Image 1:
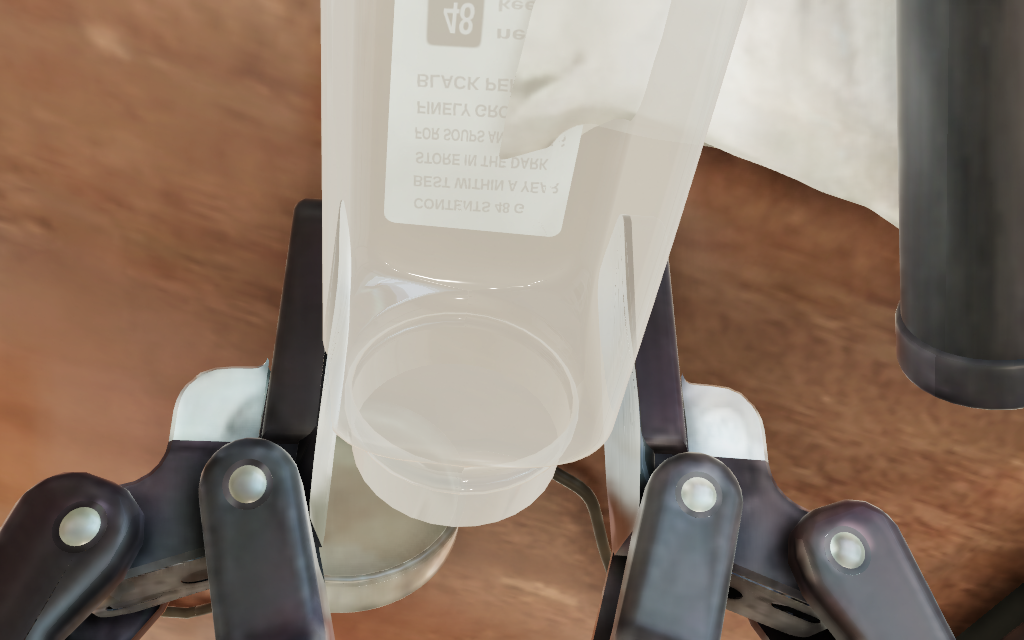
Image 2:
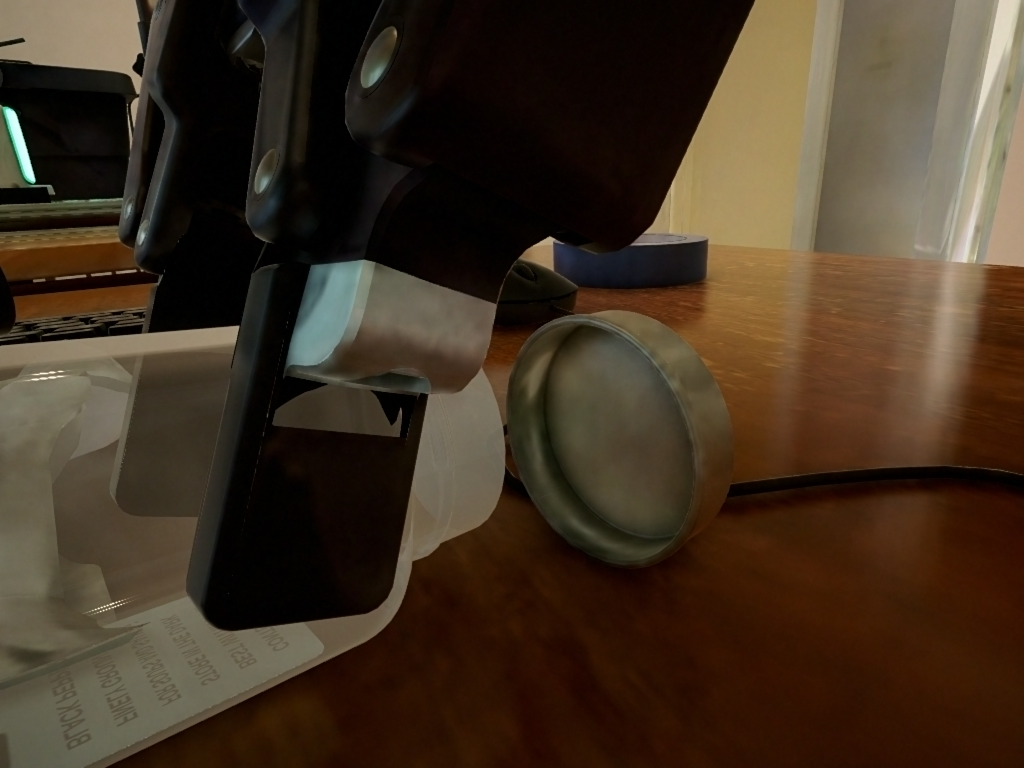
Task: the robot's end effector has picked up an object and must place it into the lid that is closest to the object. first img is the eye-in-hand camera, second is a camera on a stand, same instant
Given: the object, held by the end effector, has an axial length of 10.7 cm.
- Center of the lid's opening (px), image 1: (347, 480)
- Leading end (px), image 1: (456, 440)
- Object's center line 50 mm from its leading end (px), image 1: (489, 211)
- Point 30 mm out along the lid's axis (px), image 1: (353, 362)
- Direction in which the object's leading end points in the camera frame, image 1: [-0.13, 0.72, 0.68]
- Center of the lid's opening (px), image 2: (587, 444)
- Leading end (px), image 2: (442, 430)
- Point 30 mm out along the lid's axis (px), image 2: (443, 504)
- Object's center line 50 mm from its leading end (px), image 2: (109, 513)
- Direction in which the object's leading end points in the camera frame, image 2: [0.76, -0.16, 0.63]
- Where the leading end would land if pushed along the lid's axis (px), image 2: (516, 406)
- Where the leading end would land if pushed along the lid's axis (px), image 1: (446, 504)

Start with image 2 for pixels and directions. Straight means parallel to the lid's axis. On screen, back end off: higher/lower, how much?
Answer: Higher, 3°

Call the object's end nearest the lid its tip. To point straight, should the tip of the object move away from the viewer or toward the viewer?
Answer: toward

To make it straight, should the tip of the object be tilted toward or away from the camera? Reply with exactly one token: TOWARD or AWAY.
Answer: TOWARD

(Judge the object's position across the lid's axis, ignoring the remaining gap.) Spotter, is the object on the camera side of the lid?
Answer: No

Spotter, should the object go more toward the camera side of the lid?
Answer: Yes

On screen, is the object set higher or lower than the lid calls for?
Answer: higher

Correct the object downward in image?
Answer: Yes

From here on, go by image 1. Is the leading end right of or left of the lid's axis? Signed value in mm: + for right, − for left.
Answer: 18.9

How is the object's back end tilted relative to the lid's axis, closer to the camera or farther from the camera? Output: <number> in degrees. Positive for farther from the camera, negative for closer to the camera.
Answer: -4

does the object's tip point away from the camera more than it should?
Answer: yes
